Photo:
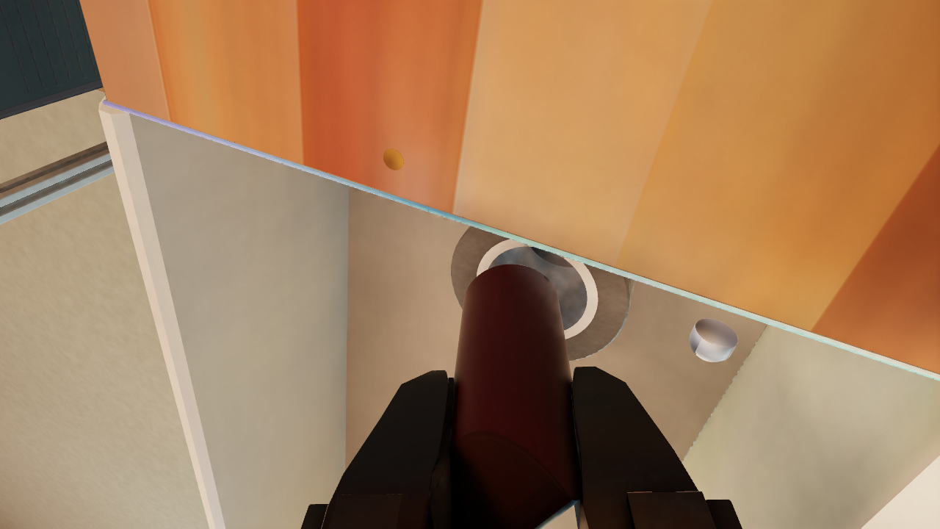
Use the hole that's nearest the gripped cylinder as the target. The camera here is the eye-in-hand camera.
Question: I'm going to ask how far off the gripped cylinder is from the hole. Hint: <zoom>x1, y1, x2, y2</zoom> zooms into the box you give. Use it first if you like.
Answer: <zoom>270, 139, 660, 529</zoom>
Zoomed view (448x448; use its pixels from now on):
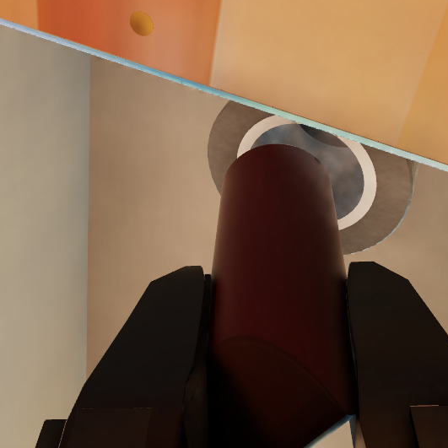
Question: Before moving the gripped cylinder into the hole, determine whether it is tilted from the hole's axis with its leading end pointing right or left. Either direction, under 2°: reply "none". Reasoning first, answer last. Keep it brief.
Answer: Leading end at (276, 190)
50 mm back along its center line: (279, 336)
If it were straight, that would be at (196, 344)
The difference has a component of 70.5 px right
At about 5.53 px/mm, that's 70.5 / 5.53 = 12.7 mm
Its tail end leans asin(12.7 / 50) = 15° that way, so its leading end points left
=> Left
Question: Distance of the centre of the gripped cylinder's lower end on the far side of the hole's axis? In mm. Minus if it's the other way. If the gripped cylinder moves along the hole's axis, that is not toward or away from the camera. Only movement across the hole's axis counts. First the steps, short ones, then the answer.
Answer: Leading end at (276, 190), hole at (304, 175)
Gap along the axis ≈ 7.9 mm
Pushed straight in, it lands at (285, 173)
Its miss has a component of 5.7 px farther from the camera
Scale that way ≈ 3.07 px/mm
Offset = 5.7 / 3.07 = 1.9 mm
=> 1.9
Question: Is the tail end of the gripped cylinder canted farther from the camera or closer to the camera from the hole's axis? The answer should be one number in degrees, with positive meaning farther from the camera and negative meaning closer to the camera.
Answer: -12
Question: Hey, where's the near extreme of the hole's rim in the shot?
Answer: (327, 131)
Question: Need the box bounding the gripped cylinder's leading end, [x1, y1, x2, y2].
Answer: [222, 142, 331, 235]
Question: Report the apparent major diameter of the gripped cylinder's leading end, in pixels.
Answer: 109
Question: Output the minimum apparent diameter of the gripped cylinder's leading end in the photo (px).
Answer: 93
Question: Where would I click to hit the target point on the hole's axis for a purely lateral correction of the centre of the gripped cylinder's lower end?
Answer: (295, 193)
